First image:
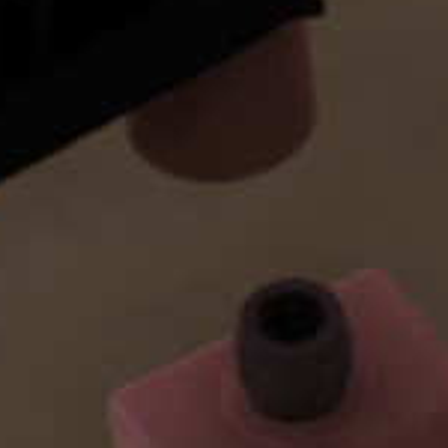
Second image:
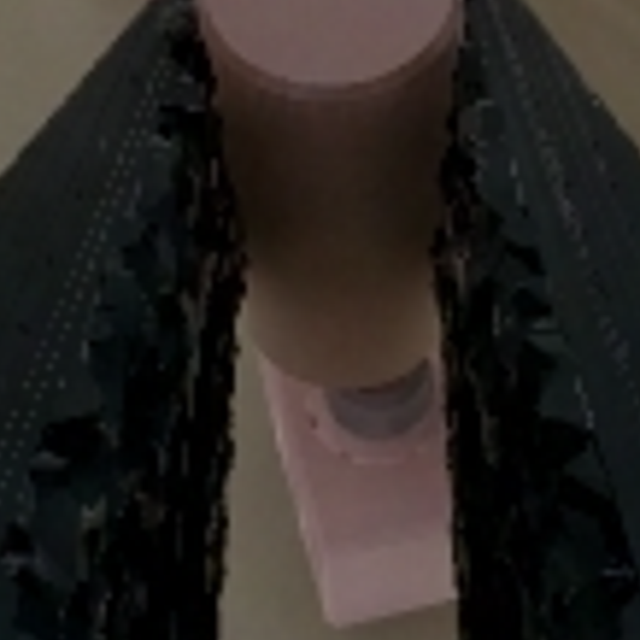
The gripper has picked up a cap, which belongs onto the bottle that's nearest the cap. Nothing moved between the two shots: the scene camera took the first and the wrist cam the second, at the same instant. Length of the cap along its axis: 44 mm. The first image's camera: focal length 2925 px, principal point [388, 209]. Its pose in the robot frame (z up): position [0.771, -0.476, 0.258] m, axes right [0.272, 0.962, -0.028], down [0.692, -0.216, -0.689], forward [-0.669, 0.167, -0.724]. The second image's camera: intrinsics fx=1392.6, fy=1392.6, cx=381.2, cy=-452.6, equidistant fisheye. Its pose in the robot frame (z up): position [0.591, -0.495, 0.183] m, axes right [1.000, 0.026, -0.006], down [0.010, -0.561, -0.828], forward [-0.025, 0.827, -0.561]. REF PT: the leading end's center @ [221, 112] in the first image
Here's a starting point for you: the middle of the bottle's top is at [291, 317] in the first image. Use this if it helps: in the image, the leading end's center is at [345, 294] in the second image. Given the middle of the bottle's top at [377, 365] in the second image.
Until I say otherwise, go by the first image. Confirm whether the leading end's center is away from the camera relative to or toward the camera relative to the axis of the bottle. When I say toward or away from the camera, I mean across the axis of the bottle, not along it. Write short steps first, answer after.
The first image: leading end at [221, 112], bottle at [291, 317]
The second image: leading end at [345, 294], bottle at [377, 365]
Let g be the gap along the axis, d the offset away from the first image's camera, and s the offset to the right in the first image
s ≈ -4.8 mm
In the first image it looks 18.7 mm out along the axis: 0.66 g + 0.75 d + 0.01 s = 18.7
In the second image it looks -2.5 mm across the axis (right is positive): -0.97 d + 0.23 s = -2.5
Solving: g = 26.8 mm, d = 1.4 mm
Answer: away
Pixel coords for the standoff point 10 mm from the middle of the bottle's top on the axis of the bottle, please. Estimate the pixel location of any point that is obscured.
[285, 245]
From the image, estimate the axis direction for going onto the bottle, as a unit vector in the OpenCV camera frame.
[0.03, 0.69, 0.72]
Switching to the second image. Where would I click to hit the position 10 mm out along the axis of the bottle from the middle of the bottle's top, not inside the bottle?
[377, 326]
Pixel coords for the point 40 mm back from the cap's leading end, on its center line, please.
[330, 21]
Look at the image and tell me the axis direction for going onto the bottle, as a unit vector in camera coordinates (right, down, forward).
[0.01, 0.83, 0.56]
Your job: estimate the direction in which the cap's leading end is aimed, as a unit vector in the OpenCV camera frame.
[0.00, 0.82, 0.58]
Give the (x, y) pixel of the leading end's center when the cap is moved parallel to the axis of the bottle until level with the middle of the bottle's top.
[352, 404]
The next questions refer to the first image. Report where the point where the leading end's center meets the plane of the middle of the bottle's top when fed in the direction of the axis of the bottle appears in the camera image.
[240, 310]
